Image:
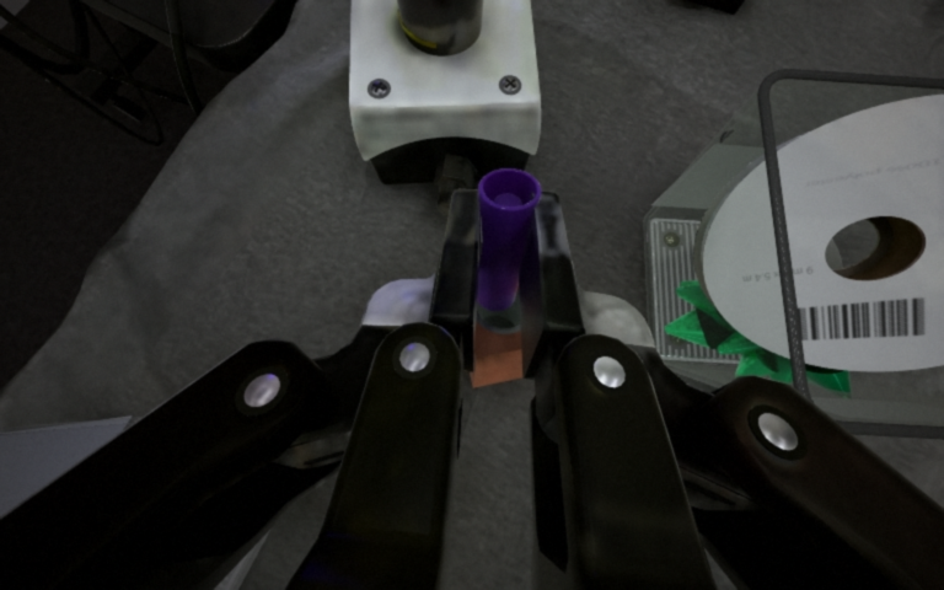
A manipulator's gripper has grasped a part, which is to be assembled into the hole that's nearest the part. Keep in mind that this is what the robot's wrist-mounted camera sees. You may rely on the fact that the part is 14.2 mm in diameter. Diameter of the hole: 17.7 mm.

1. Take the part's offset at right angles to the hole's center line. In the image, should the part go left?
No
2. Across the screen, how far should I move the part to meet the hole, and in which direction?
3.2 mm to the right
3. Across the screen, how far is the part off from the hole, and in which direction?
3.2 mm to the left
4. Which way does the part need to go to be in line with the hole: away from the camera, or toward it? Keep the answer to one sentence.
It needs to go toward the camera.
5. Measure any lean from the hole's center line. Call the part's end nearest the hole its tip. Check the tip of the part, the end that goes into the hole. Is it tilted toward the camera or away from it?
Away from it
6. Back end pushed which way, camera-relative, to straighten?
Away from the camera.
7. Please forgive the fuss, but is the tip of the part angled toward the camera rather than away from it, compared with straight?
No
